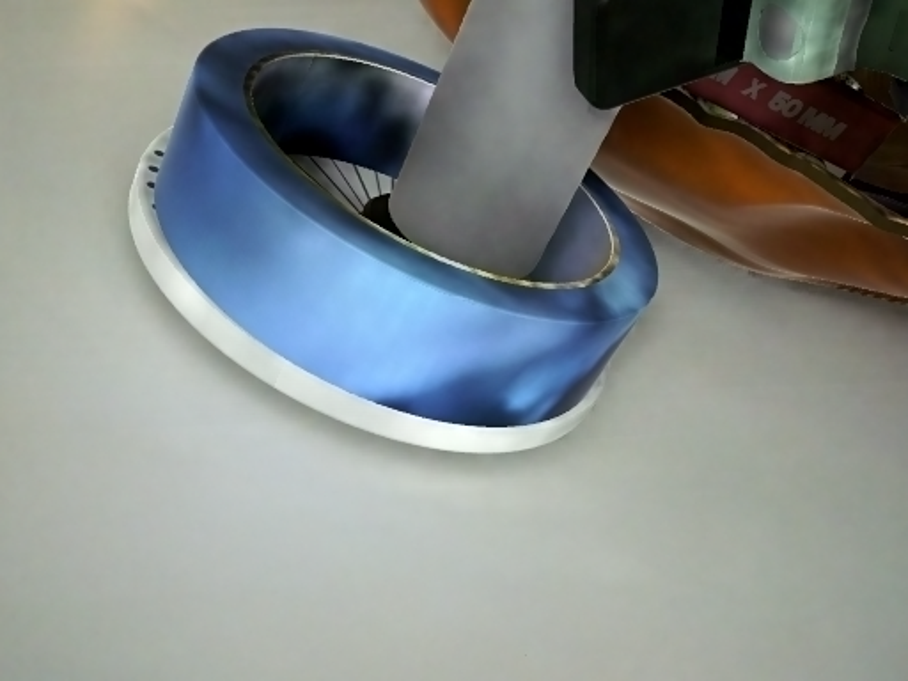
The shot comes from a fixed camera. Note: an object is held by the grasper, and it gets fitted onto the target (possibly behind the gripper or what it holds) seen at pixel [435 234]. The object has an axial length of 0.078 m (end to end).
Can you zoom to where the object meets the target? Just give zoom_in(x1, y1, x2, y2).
zoom_in(280, 0, 780, 500)
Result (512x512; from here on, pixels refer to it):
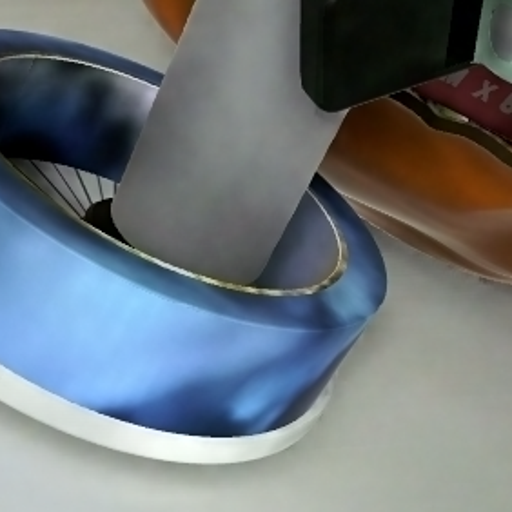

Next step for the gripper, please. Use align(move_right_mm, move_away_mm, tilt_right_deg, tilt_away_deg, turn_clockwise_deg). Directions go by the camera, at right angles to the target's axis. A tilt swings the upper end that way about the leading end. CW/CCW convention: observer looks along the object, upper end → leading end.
align(-4.5, -0.3, 3, 4, 0)
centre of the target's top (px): (158, 240)
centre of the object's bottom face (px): (188, 234)
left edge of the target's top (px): (89, 202)
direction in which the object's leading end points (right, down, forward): [-0.37, 0.74, 0.56]
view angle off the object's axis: 62°
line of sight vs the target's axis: 65°
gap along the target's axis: 3.9 mm
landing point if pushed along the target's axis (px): (179, 250)
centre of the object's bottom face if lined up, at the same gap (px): (167, 223)
